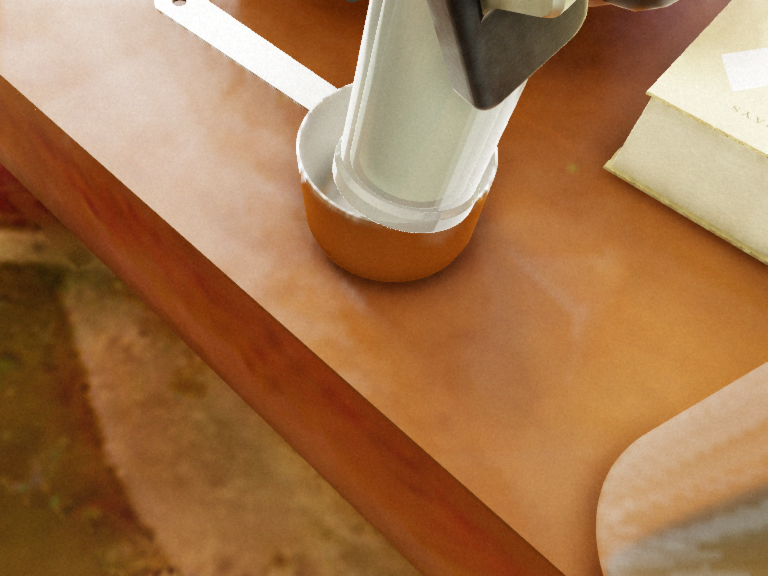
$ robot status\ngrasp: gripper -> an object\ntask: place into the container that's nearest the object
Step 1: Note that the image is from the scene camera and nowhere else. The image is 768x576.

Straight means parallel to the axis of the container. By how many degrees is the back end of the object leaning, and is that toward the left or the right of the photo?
9°, toward the right.

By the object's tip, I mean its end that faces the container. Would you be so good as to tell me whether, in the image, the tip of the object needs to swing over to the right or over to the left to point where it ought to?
It needs to swing 9° over to the right.

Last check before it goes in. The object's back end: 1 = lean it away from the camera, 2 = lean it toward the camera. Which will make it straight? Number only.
2

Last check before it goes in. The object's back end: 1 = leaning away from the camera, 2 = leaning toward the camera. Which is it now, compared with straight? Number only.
1

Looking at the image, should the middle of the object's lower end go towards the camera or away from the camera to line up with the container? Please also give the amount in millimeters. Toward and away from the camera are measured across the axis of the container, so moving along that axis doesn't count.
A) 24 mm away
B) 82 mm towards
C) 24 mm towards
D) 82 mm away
A

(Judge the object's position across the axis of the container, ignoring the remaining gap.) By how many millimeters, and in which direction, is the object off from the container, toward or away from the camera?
24 mm toward the camera

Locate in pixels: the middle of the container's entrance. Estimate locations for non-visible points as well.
(398, 144)

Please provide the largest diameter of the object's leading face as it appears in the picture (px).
146

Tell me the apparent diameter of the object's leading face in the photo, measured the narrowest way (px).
94

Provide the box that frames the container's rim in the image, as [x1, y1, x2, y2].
[299, 79, 495, 221]

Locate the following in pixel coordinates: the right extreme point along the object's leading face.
(473, 196)

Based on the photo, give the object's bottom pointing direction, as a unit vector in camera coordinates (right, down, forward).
[-0.22, 0.60, 0.77]

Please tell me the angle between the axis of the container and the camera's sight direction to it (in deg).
46

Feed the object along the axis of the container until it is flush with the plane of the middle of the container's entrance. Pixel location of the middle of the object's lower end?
(399, 214)
